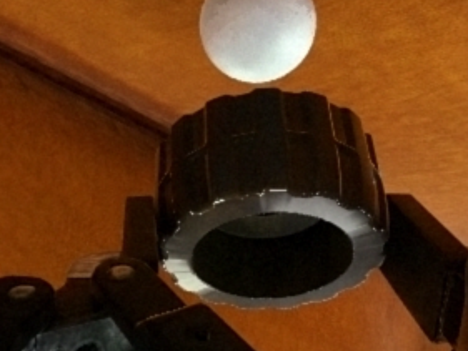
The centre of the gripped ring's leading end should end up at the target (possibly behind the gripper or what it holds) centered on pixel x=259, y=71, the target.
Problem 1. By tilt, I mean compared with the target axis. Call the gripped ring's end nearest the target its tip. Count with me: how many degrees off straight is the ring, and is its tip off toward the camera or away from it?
14 degrees, away from the camera.
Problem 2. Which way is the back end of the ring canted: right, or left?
It's canted right.
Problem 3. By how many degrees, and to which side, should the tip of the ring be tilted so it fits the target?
2° to the right
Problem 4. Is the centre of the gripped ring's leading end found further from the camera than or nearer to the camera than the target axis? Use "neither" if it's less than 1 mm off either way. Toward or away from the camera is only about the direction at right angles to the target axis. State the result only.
nearer
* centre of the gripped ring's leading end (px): (262, 164)
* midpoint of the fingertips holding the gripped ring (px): (258, 223)
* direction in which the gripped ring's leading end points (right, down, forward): [0.03, -0.77, 0.64]
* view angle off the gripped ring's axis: 50°
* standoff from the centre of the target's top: 33.6 mm
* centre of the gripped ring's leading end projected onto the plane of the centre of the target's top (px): (257, 67)
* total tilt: 15°
